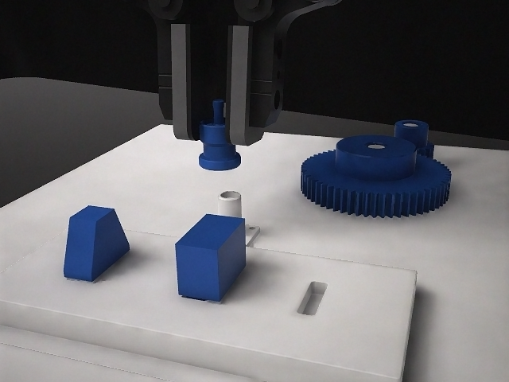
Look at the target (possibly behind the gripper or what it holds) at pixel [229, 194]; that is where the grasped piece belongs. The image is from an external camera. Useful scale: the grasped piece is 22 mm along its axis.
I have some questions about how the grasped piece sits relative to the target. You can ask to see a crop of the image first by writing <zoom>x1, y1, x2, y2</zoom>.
<zoom>140, 70, 300, 230</zoom>
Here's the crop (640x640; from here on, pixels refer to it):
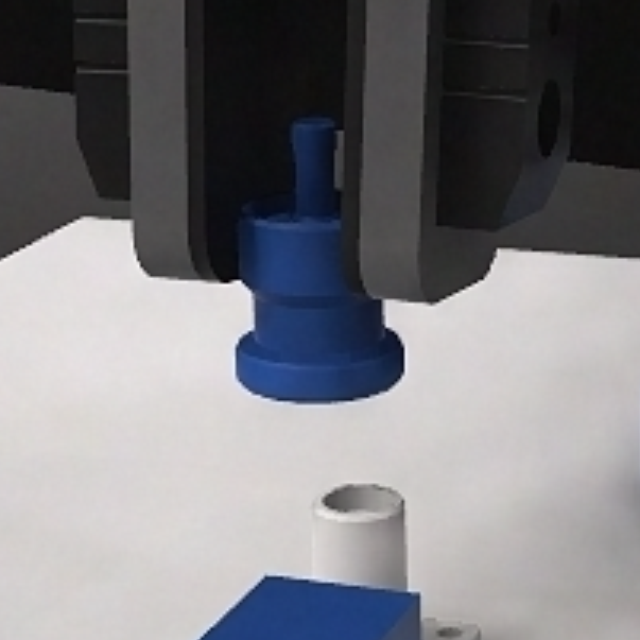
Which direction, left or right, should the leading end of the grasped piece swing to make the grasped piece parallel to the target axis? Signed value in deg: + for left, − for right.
-1
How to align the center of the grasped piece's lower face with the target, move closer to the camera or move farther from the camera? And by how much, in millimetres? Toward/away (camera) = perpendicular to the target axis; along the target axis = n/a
closer, 1.3 mm
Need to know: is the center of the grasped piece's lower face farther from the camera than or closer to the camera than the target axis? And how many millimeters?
farther, 1.3 mm
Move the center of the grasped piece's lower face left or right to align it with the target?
right
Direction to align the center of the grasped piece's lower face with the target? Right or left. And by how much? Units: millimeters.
right, 2.9 mm
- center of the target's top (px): (358, 499)
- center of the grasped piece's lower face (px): (320, 378)
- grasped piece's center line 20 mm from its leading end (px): (314, 150)
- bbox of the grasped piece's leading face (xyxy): [236, 353, 403, 405]
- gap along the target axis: 10.9 mm
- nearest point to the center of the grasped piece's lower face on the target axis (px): (354, 382)
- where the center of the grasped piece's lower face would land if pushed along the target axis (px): (324, 495)
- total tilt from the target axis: 1°
